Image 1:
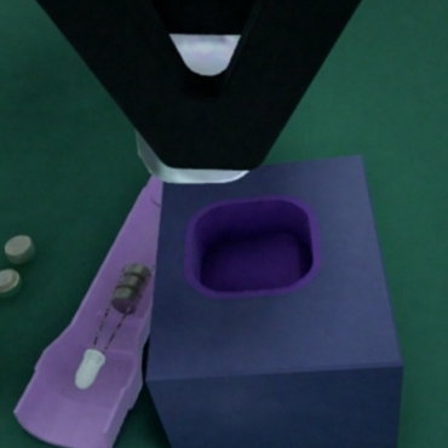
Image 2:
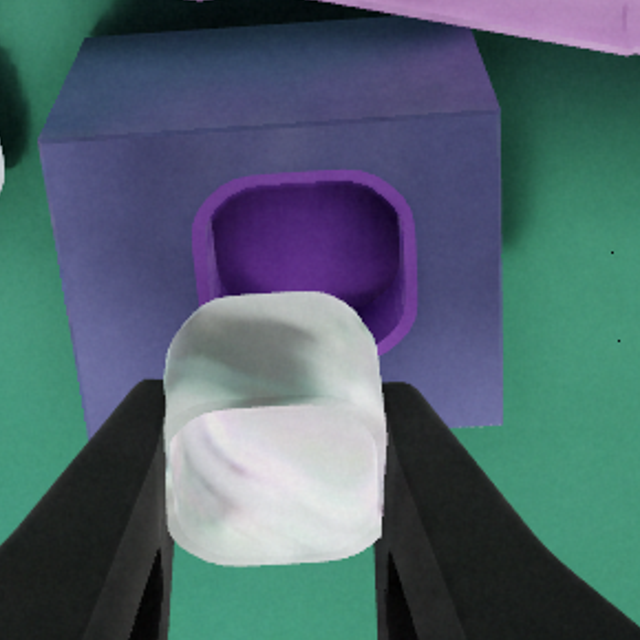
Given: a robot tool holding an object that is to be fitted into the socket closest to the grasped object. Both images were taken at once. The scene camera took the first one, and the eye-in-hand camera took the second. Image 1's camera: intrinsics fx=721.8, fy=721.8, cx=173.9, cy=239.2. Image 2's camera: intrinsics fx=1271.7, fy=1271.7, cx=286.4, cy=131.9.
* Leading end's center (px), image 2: [275, 356]
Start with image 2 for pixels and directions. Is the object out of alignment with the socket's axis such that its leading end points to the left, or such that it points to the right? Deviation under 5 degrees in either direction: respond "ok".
ok
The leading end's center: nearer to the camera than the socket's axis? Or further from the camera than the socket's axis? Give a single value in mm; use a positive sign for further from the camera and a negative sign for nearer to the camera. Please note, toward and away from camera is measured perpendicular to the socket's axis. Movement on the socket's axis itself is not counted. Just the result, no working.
-5
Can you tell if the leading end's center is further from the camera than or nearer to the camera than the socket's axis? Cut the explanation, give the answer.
Nearer
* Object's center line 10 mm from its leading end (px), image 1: [198, 103]
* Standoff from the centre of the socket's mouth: 26 mm
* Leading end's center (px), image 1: [200, 153]
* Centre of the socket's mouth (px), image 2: [305, 271]
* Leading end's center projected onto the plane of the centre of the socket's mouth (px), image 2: [279, 229]
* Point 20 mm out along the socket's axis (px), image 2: [306, 370]
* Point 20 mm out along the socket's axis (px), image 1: [238, 165]
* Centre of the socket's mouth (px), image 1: [251, 243]
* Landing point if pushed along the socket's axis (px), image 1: [221, 256]
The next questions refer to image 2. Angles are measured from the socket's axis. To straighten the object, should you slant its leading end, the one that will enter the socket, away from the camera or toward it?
away
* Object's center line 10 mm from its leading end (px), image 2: [275, 430]
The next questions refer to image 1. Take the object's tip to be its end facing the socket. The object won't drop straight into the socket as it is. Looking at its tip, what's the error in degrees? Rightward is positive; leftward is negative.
-7°
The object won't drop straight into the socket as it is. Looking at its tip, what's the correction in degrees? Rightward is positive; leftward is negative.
+7°
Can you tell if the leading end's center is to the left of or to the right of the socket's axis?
Left
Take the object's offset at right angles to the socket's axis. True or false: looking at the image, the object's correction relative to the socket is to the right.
True
